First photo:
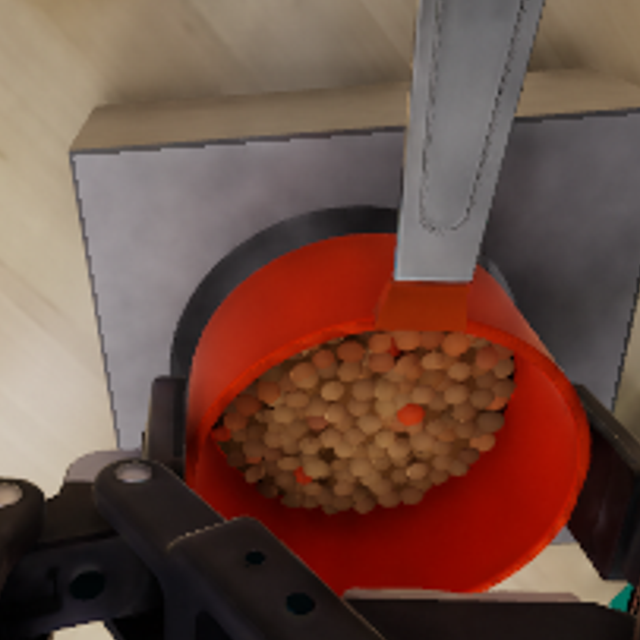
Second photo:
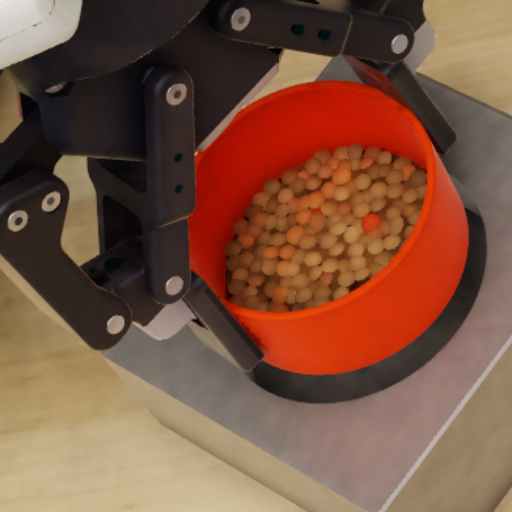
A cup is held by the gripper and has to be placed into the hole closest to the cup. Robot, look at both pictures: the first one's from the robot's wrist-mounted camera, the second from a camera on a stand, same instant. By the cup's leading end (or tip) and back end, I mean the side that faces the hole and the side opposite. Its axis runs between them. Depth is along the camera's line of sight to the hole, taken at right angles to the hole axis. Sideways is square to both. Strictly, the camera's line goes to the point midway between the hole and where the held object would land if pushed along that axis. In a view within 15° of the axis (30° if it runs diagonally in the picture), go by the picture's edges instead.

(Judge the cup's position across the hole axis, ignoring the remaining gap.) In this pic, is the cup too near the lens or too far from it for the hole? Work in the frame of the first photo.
Too near
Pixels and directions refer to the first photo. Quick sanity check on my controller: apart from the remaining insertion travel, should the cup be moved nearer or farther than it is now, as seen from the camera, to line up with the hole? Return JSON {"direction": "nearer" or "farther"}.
{"direction": "farther"}
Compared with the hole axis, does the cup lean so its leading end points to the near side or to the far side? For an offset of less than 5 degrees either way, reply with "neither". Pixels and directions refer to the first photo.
neither
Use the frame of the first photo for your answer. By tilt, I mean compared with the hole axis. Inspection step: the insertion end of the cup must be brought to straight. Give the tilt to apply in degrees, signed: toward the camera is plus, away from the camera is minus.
-3.9°
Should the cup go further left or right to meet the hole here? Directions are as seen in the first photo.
left
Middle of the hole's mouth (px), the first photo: (344,375)
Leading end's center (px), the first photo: (355,384)
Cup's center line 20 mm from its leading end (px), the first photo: (371,443)
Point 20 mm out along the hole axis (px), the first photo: (358,425)
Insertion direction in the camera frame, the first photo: [0.00, -0.51, 0.86]
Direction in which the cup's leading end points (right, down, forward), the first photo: [-0.01, -0.57, 0.82]
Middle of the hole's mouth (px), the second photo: (351,277)
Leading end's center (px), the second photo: (343,259)
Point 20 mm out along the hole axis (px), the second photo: (322,238)
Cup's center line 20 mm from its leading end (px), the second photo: (318,221)
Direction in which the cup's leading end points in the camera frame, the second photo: [0.36, 0.53, 0.76]
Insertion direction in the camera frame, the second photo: [0.42, 0.55, 0.72]
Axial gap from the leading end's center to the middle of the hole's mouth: 6.2 mm
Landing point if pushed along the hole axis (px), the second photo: (351,271)
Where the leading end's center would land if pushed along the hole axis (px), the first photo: (351,370)
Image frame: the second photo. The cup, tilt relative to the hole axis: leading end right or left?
Left
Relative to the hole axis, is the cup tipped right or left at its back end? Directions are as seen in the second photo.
Right
